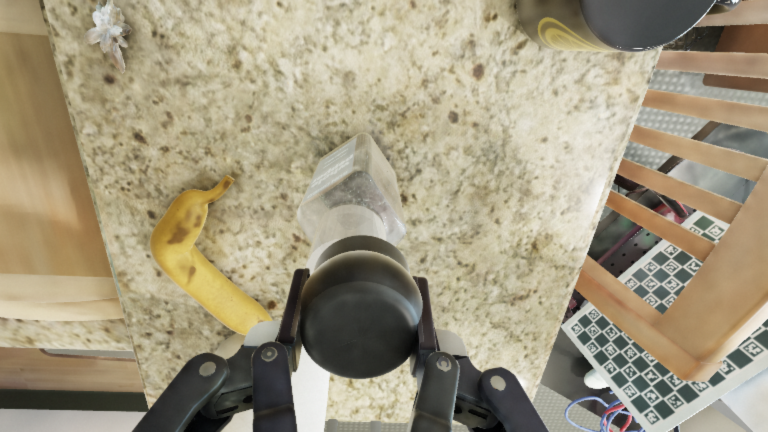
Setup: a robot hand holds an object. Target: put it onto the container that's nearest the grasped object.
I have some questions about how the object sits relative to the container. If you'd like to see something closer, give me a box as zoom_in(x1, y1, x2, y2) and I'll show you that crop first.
zoom_in(230, 220, 420, 410)
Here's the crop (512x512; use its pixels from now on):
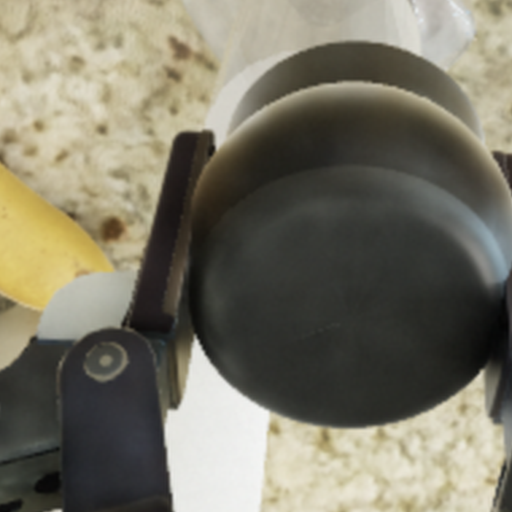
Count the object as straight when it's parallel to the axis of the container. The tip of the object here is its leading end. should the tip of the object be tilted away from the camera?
no
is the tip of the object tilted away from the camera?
yes
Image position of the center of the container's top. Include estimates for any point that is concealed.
(316, 148)
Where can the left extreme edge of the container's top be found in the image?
(201, 142)
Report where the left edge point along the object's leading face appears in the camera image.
(224, 151)
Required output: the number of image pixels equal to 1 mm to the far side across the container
4.5
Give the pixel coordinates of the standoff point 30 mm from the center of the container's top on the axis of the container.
(306, 255)
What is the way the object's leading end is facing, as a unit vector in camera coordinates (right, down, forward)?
[-0.04, -0.37, 0.93]
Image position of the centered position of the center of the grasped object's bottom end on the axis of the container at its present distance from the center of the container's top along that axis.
(315, 156)
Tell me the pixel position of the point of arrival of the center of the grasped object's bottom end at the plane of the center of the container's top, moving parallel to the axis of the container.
(356, 149)
